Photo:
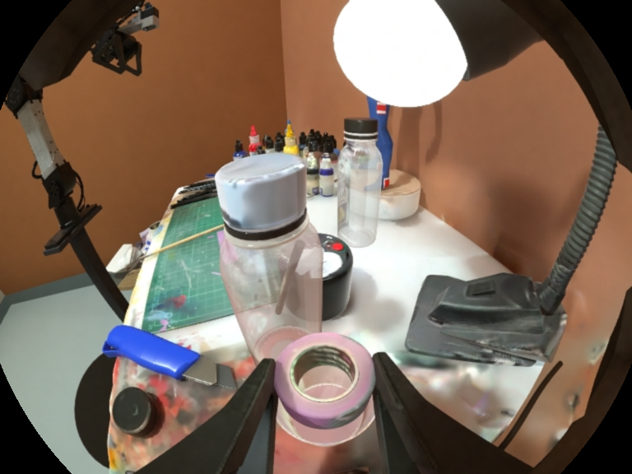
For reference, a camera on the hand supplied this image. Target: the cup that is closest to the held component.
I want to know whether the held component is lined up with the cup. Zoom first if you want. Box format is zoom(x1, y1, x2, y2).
zoom(230, 294, 410, 474)
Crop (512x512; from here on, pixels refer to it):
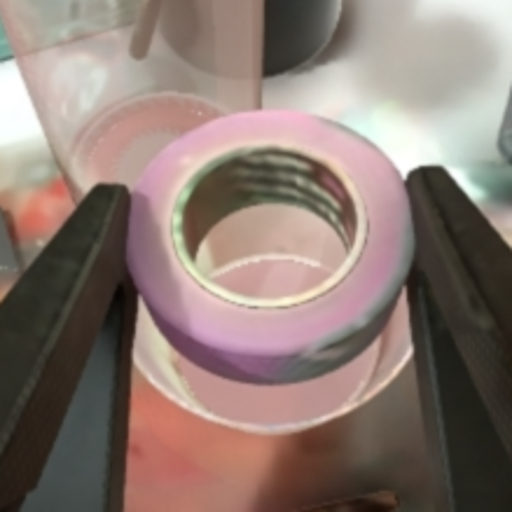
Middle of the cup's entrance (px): [271, 278]
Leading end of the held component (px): [271, 266]
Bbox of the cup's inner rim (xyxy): [117, 149, 425, 422]
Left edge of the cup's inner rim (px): [115, 277]
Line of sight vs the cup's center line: 18°
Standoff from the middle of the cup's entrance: 6 mm
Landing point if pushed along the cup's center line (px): [272, 276]
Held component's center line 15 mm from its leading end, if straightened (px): [270, 234]
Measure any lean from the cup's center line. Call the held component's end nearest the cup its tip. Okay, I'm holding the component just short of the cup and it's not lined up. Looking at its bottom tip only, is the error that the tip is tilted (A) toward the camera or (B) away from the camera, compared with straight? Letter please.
A
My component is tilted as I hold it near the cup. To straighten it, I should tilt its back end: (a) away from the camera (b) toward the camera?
b
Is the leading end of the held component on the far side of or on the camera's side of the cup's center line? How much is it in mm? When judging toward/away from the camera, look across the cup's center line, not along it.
0 mm
